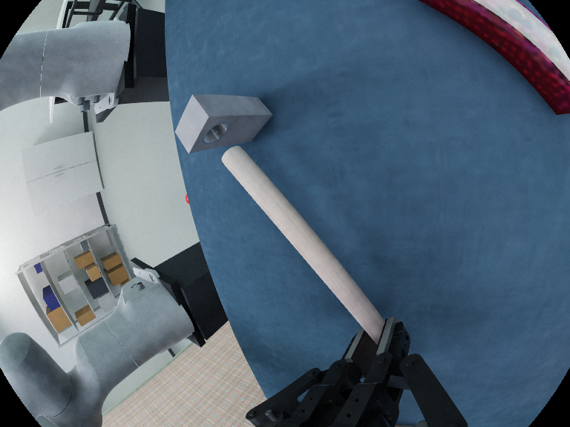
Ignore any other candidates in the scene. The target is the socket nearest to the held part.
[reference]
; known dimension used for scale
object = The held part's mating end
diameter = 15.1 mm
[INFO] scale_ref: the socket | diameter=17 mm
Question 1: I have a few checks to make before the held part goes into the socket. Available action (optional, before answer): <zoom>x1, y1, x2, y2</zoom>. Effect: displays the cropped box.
<zoom>180, 80, 310, 210</zoom>
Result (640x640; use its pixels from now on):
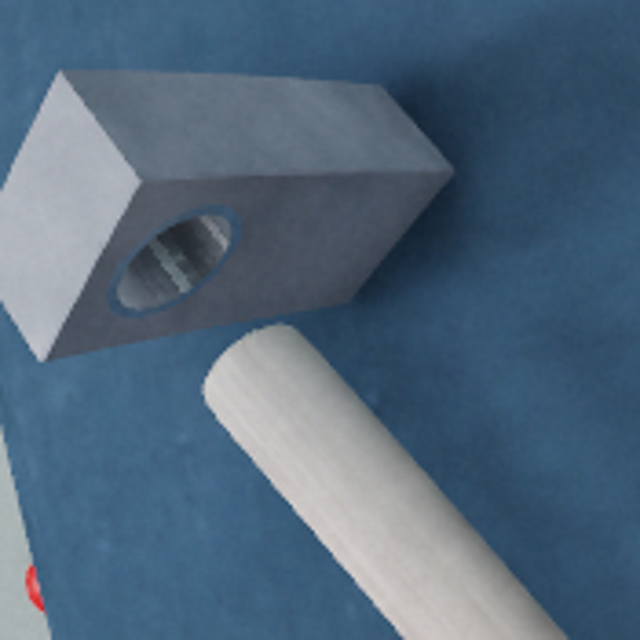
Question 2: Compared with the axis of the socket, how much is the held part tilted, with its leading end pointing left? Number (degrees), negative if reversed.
3
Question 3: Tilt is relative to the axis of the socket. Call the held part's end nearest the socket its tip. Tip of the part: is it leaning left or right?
Left.
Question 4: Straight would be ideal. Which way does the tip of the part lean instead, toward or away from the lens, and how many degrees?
Toward the lens, 3°
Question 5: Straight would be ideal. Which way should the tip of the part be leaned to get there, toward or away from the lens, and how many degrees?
Away from the lens, 3°
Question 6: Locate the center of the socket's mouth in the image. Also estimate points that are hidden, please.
x=175, y=263
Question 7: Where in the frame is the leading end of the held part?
x=242, y=356
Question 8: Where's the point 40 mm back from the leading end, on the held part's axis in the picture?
x=444, y=601
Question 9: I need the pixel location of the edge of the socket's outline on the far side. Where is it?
x=193, y=287
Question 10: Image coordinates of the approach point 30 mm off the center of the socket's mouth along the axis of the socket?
x=304, y=438
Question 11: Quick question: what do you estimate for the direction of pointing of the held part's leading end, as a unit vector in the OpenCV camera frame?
[-0.64, -0.77, -0.02]
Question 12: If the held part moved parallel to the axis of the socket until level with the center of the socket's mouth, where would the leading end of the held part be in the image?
x=179, y=269
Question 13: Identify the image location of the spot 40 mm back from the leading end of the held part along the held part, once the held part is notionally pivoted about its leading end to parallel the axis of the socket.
x=430, y=610
